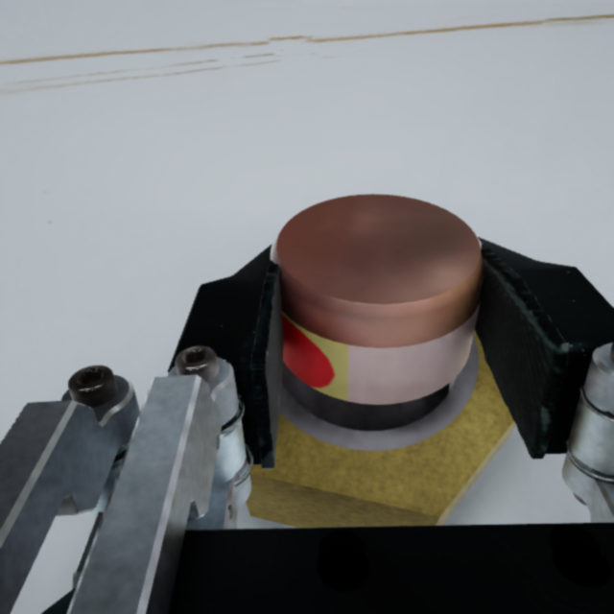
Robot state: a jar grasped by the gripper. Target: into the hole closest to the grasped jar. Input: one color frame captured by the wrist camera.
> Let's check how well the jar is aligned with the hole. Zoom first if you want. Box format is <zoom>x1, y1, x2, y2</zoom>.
<zoom>190, 170, 540, 520</zoom>
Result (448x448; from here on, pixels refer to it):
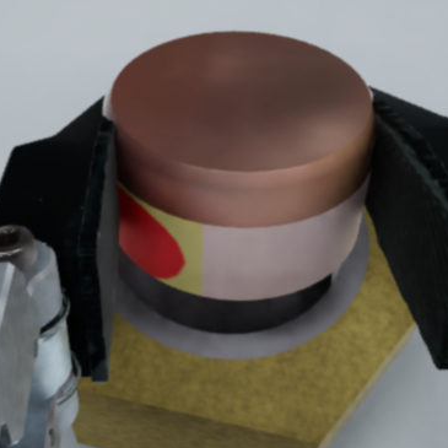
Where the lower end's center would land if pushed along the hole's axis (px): (229, 234)
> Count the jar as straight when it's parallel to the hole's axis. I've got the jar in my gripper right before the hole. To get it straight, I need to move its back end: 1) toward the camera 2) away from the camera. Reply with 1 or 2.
1
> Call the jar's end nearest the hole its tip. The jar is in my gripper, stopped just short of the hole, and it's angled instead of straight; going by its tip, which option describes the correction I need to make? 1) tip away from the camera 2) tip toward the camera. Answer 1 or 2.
1
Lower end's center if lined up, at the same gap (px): (226, 202)
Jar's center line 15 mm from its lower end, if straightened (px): (238, 162)
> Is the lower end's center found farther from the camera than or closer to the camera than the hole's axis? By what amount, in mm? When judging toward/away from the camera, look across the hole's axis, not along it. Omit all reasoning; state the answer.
2.2 mm closer
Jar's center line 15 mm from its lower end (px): (235, 148)
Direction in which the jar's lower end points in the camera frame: [0.03, 0.78, 0.63]
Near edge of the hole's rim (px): (210, 332)
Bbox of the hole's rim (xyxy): [105, 135, 344, 333]
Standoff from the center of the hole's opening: 7.5 mm
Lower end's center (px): (232, 212)
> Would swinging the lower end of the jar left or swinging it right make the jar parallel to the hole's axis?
Left
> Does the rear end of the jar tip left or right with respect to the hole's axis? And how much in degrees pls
3° left
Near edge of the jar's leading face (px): (219, 303)
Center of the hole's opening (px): (224, 224)
